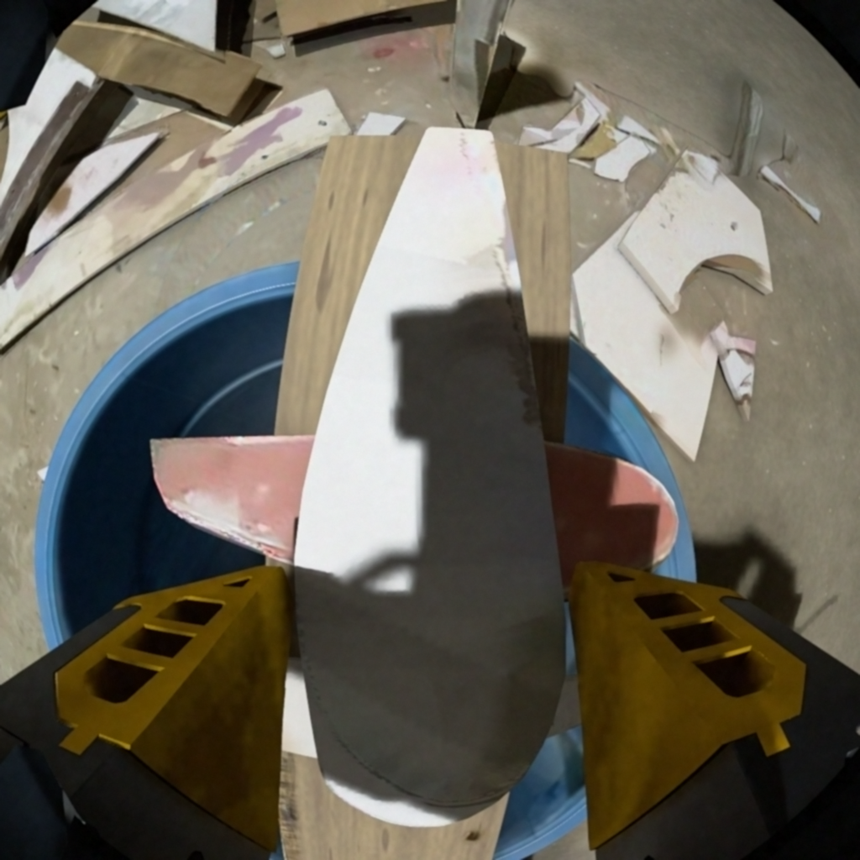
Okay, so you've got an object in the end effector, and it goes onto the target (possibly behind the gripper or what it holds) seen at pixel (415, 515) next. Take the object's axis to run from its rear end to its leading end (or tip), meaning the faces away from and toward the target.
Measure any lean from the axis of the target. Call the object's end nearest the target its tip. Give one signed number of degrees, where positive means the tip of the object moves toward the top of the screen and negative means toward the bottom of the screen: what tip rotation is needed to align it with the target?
-9
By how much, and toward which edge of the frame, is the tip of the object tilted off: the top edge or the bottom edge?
9° toward the top edge
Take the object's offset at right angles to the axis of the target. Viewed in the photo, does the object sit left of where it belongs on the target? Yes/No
No
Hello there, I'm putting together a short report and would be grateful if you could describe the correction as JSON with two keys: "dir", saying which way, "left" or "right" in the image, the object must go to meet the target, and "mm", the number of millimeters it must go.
{"dir": "left", "mm": 4}
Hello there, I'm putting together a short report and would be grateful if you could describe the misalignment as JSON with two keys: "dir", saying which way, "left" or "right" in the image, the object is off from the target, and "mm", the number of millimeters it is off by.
{"dir": "right", "mm": 4}
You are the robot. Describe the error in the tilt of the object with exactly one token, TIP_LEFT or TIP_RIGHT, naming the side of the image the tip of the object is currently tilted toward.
TIP_RIGHT
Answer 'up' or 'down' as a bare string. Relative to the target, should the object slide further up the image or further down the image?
up
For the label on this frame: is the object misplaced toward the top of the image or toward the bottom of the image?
Bottom
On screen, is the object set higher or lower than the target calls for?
lower
